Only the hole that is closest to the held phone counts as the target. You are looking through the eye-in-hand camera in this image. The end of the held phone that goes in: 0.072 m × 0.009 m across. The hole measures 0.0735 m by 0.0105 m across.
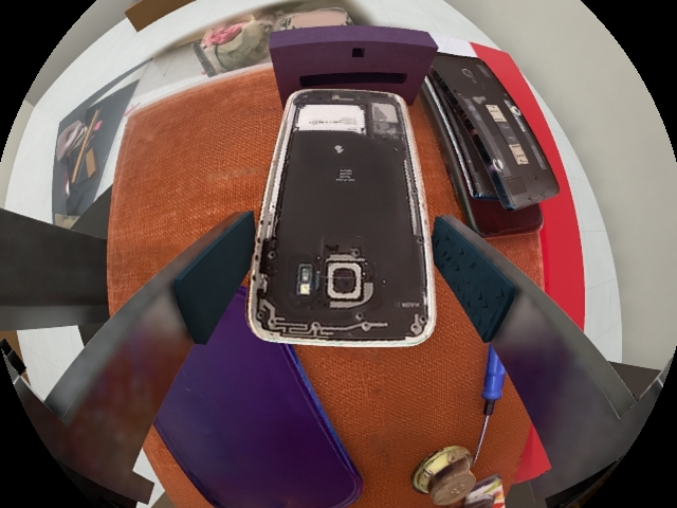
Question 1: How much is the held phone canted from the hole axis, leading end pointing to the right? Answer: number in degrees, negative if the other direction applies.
+7
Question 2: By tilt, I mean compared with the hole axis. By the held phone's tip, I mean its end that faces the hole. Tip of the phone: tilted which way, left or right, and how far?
7° to the right
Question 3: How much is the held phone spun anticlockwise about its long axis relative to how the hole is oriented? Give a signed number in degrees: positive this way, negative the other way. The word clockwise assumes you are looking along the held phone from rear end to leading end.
+1
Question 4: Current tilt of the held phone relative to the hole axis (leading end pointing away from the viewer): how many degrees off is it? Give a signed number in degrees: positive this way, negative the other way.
+14
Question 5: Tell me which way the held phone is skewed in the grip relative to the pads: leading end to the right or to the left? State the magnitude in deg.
right, 1°
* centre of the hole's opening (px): (355,77)
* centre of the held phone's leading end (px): (347,94)
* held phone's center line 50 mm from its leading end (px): (346,147)
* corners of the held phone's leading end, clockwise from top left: (298,88), (396,92), (393,103), (300,99)
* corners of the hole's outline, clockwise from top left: (299,76), (408,73), (404,83), (300,87)
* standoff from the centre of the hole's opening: 16 mm
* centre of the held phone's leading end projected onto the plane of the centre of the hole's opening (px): (343,78)
